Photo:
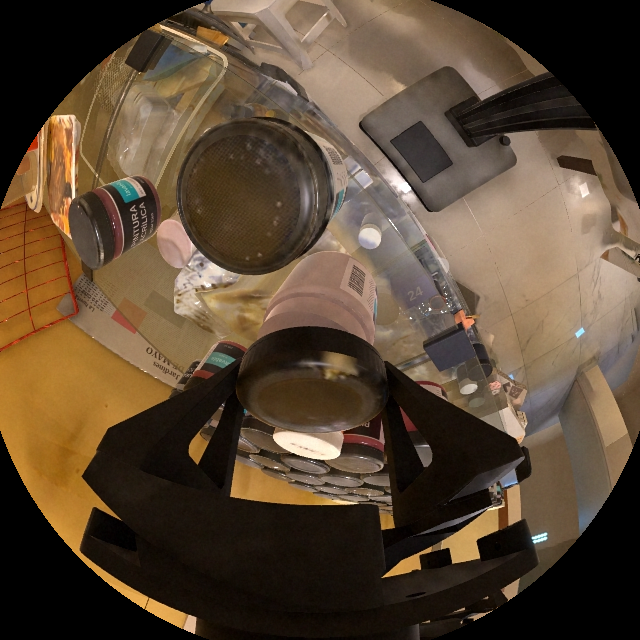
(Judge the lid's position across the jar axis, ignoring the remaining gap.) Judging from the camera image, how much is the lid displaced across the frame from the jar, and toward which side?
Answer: 5.9 mm toward the right
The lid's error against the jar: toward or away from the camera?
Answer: Toward
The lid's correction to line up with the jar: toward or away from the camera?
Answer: Away
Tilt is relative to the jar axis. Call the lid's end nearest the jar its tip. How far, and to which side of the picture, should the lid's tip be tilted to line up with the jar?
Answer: 12.8° to the right
